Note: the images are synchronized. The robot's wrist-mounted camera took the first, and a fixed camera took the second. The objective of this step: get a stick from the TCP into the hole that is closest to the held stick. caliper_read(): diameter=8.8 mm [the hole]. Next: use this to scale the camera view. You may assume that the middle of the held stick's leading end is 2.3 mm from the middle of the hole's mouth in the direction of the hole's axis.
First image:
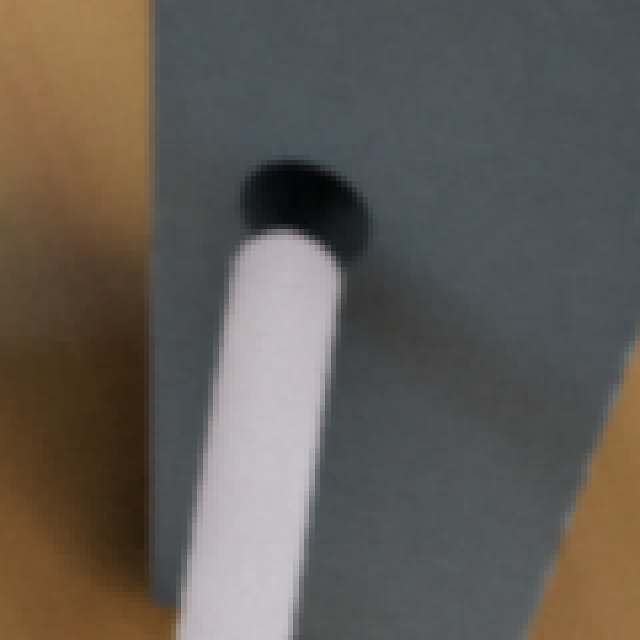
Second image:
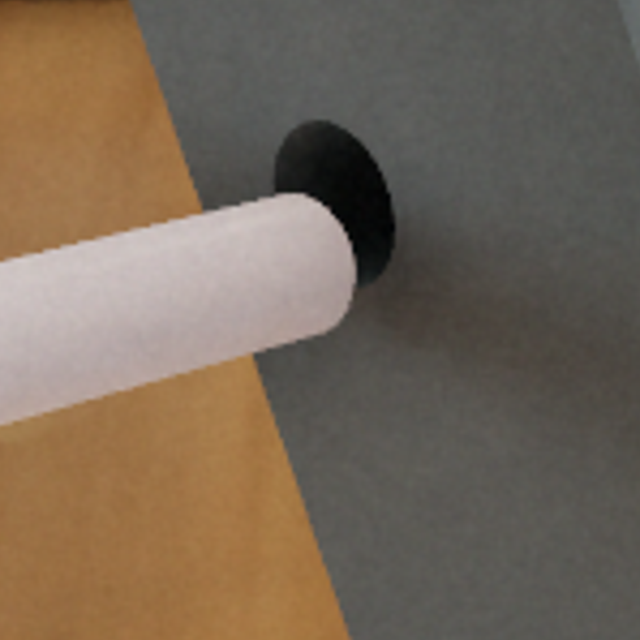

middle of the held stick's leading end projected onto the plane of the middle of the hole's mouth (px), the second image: (341, 249)
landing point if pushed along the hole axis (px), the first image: (296, 239)
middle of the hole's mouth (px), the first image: (305, 216)

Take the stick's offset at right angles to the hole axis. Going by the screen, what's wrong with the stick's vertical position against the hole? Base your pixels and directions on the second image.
It's low

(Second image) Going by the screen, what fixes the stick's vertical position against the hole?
Bring it higher
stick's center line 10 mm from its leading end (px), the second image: (165, 300)
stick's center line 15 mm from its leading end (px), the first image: (258, 469)

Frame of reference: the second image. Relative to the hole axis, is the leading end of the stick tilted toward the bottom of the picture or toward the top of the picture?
down

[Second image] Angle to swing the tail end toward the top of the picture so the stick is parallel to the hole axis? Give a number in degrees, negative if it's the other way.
-4
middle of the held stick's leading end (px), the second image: (308, 262)

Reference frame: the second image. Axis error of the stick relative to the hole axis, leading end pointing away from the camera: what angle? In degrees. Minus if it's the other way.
6

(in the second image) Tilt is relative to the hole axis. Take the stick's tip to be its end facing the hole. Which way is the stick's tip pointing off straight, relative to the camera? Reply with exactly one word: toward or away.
away
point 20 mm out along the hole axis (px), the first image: (233, 493)
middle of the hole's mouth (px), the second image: (332, 205)
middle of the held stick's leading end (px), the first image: (287, 270)
